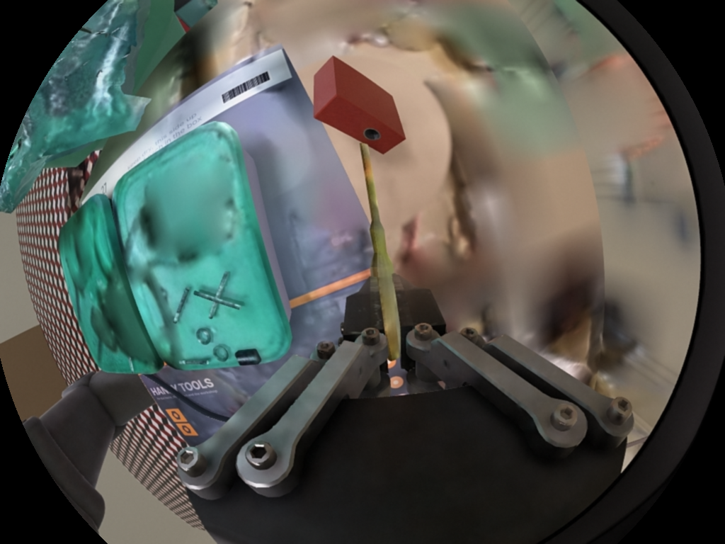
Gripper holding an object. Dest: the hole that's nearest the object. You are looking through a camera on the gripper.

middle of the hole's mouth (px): (372, 134)
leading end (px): (363, 144)
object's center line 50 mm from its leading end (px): (375, 227)
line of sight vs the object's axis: 62°
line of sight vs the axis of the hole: 45°
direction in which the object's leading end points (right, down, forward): [-0.13, -0.99, -0.01]
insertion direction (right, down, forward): [-0.11, -0.96, 0.26]
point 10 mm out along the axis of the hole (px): (374, 146)
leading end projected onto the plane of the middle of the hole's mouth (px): (363, 141)

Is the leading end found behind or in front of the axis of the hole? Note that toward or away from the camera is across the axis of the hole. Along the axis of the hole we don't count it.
behind

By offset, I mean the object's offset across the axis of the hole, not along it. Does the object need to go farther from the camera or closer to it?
Closer to the camera, by 4.4 mm.

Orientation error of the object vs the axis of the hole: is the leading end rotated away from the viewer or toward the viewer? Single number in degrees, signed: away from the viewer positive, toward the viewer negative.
-15

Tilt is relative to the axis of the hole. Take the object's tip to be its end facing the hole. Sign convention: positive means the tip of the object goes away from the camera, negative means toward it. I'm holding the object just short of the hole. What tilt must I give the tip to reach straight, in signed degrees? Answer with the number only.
15
